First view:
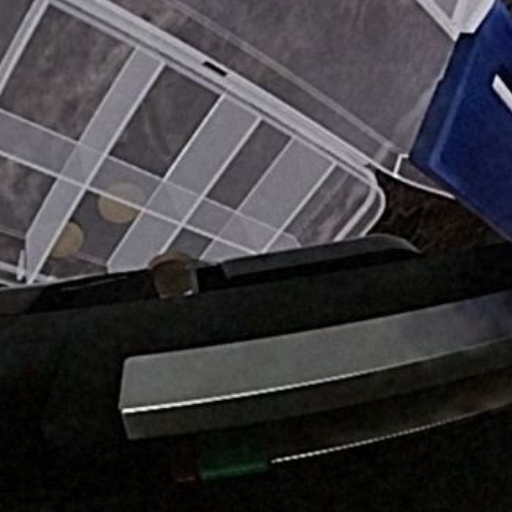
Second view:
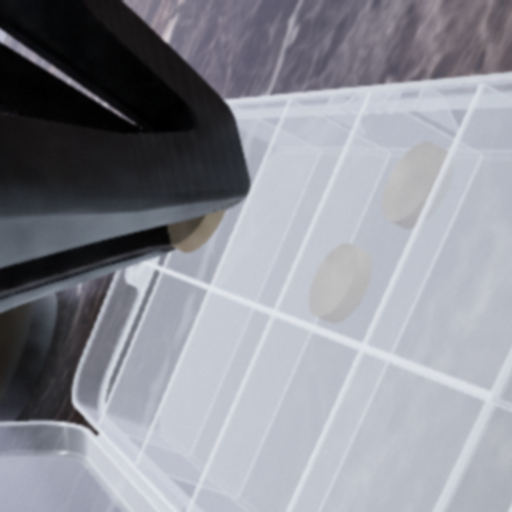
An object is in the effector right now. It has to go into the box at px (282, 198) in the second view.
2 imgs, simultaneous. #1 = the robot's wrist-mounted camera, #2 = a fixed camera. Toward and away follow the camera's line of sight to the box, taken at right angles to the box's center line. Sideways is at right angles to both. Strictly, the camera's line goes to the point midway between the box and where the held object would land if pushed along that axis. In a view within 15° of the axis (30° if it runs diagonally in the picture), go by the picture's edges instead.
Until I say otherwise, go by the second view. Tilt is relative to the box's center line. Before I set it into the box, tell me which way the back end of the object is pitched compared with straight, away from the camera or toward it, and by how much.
Toward the camera by 7°

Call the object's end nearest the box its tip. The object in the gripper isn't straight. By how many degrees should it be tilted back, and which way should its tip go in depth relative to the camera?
7°, tip toward the camera

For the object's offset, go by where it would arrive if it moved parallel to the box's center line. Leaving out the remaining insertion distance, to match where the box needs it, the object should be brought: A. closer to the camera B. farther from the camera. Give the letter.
A

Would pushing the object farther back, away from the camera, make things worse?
Yes

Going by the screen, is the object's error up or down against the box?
The error is down on the screen.

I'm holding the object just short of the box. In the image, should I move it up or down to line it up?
up

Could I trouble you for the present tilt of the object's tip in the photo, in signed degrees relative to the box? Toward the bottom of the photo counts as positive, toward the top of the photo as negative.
+7°

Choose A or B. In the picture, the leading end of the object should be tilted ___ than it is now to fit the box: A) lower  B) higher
B
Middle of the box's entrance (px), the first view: (102,257)
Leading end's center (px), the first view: (171,265)
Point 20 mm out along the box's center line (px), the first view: (116,320)
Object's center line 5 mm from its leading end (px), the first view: (173,280)
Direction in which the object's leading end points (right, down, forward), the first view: [-0.14, -0.63, 0.77]
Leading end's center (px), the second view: (209,222)
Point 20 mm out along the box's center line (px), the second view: (160,140)
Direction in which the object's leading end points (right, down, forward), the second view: [0.79, 0.37, 0.49]
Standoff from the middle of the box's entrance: 3.5 mm
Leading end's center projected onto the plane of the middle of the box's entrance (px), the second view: (228,231)
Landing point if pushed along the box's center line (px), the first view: (168,256)

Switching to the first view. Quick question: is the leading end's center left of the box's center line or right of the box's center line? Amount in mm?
Right, 15.0 mm

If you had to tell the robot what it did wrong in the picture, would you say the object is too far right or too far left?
I'd say it's too far right.

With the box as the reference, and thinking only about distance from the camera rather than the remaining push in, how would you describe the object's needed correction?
Closer to the camera

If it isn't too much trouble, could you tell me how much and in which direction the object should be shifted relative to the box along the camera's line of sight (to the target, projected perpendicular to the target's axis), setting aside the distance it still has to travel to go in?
5.3 mm toward the camera
